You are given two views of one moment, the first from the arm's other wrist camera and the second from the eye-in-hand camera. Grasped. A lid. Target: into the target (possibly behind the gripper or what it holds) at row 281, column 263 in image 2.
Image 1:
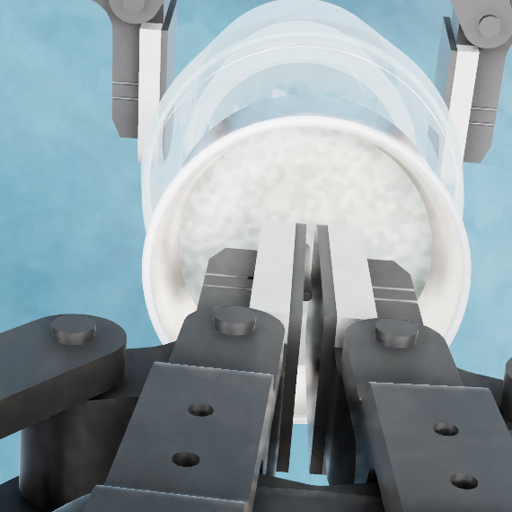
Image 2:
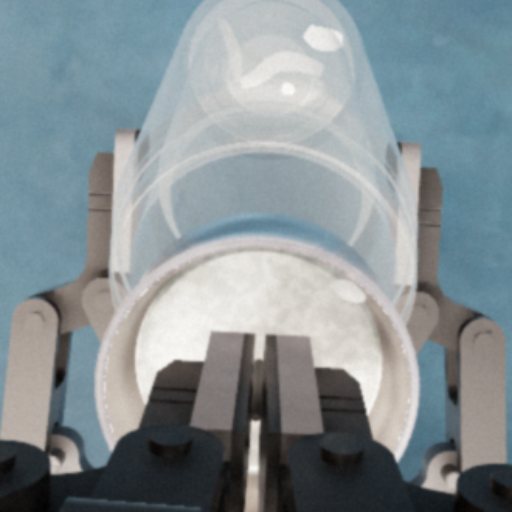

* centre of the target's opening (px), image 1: (302, 202)
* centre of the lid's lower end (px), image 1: (304, 229)
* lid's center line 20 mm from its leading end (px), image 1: (305, 272)
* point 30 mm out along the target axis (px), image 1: (304, 233)
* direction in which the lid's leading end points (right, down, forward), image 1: [0.03, -0.29, 0.96]
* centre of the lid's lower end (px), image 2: (260, 342)
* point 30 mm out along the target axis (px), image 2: (260, 357)
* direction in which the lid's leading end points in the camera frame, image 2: [0.00, -0.27, 0.96]
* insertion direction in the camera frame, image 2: [0.00, -0.40, 0.92]
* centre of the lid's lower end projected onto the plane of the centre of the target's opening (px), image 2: (262, 280)
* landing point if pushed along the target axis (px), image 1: (303, 203)

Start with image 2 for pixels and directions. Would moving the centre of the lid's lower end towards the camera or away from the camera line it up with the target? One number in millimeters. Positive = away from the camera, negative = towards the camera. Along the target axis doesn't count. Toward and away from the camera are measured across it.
0

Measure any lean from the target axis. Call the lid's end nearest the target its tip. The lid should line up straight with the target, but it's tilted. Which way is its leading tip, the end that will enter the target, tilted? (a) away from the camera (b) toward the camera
a

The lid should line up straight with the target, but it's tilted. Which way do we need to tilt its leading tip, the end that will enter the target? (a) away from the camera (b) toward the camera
b
